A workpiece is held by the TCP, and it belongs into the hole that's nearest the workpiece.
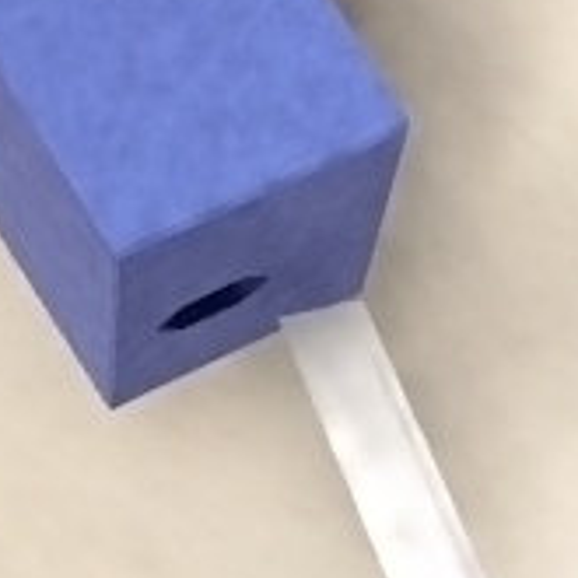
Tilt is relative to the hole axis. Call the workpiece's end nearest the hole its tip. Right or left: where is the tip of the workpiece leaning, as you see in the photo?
right
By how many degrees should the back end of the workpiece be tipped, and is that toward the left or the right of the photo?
8°, toward the right.
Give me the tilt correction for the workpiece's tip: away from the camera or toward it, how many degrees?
Toward the camera, 20°
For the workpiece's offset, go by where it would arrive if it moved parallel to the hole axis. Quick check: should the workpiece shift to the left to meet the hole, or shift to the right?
It should shift to the left.
